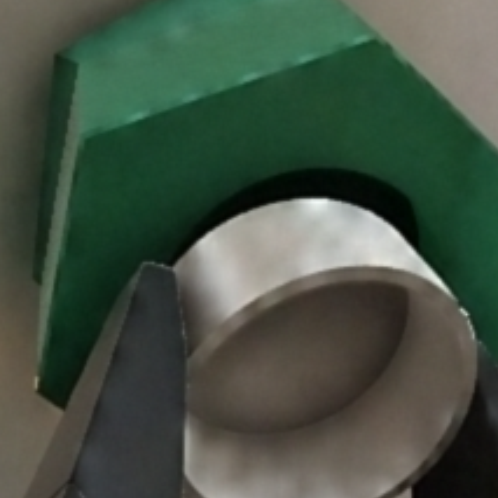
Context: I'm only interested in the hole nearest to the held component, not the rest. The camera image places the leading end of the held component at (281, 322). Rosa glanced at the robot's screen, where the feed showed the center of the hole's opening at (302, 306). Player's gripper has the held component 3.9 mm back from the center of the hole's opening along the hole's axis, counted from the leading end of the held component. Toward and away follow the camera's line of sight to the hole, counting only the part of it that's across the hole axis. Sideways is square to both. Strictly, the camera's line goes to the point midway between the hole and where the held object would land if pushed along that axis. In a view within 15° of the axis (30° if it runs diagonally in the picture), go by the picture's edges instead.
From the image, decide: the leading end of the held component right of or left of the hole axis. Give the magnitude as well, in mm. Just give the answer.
Left, 3.3 mm

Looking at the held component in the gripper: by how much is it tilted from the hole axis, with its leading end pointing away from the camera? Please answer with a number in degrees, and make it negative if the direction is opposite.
-4

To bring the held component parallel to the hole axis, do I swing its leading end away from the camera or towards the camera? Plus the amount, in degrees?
Away, 4°

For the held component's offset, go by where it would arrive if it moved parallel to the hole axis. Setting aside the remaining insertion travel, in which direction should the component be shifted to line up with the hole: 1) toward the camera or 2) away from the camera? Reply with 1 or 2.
2

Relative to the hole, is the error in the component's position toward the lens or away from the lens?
Toward the lens

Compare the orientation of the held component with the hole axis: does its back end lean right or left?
Right

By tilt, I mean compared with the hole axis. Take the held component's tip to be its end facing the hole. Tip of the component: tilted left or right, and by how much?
Left by 3°
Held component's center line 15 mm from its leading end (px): (313, 389)
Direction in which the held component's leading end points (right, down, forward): [-0.16, -0.43, 0.89]
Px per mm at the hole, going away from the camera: 6.3
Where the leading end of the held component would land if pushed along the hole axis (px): (276, 307)
